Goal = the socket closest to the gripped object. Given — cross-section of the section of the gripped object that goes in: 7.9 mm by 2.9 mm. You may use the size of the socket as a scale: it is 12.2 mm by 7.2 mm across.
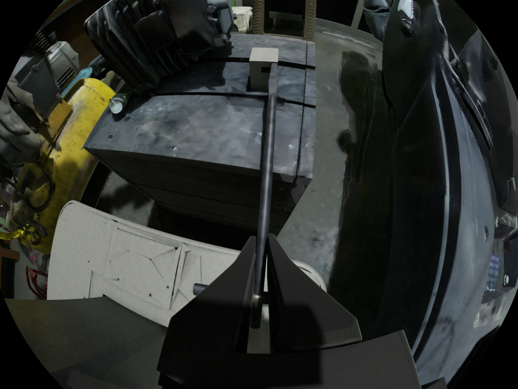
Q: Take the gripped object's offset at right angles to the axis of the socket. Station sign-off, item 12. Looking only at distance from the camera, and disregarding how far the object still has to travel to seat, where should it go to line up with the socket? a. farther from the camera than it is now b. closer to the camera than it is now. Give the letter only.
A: a

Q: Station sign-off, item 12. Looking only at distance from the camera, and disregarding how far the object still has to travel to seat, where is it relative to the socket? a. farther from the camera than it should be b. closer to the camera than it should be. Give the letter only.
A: b

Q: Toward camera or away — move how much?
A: 11.4 mm away from the camera.

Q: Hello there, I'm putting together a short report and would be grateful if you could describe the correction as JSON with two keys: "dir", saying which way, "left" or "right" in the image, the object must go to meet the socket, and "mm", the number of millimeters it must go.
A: {"dir": "left", "mm": 7.4}

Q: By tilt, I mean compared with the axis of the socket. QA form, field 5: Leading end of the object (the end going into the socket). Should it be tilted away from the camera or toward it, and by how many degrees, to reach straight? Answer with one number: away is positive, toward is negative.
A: 7°

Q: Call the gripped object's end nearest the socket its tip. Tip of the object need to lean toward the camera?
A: No

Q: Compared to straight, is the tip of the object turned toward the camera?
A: Yes
